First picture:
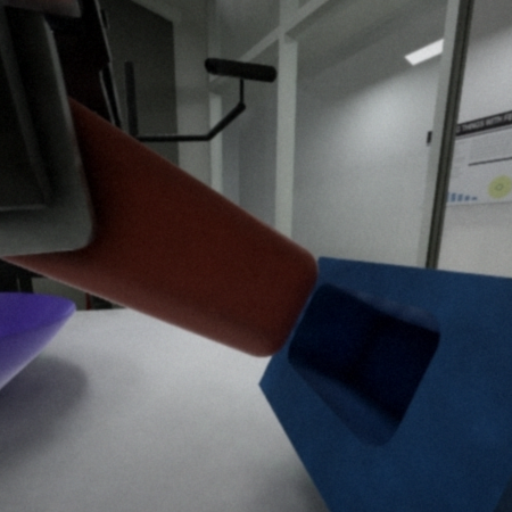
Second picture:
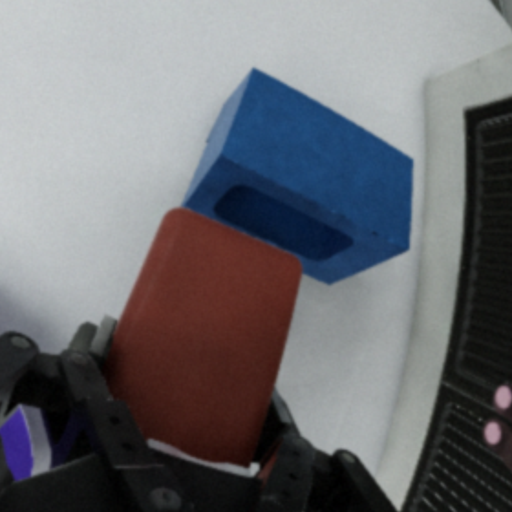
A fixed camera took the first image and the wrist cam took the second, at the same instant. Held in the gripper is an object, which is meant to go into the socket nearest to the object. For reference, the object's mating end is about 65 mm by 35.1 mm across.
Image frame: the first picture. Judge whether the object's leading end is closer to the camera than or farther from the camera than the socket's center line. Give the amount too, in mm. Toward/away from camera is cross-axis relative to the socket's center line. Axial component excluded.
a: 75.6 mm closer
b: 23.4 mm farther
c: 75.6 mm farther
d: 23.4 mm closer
b

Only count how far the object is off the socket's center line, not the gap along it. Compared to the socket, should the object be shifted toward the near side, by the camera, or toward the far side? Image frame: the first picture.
Toward the near side, 23.4 mm.

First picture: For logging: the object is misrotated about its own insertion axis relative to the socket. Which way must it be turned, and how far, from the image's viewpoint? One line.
clockwise 2.4 degrees

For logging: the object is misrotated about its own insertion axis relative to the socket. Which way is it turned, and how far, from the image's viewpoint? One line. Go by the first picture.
counterclockwise 2.4 degrees

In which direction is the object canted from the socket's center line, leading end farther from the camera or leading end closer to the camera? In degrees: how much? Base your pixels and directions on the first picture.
farther, 0.5 deg

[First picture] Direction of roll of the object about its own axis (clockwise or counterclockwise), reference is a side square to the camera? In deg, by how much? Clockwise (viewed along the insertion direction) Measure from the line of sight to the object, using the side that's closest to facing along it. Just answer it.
counterclockwise, 0.6 deg
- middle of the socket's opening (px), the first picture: [341, 343]
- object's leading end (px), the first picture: [272, 299]
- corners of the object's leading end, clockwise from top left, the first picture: [266, 264], [326, 272], [283, 358], [239, 317]
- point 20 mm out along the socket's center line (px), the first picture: [292, 322]
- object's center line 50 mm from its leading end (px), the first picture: [135, 229]
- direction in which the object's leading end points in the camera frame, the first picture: [0.79, 0.42, 0.44]
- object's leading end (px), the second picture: [230, 241]
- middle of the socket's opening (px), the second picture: [282, 227]
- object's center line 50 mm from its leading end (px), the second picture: [195, 346]
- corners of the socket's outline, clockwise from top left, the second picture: [236, 179], [360, 241], [318, 263], [208, 212]
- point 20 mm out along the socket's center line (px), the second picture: [273, 263]
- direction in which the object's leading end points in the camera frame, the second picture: [0.32, -0.78, 0.54]
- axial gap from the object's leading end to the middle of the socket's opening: 20.1 mm
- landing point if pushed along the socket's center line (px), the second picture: [242, 204]
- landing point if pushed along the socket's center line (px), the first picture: [314, 318]
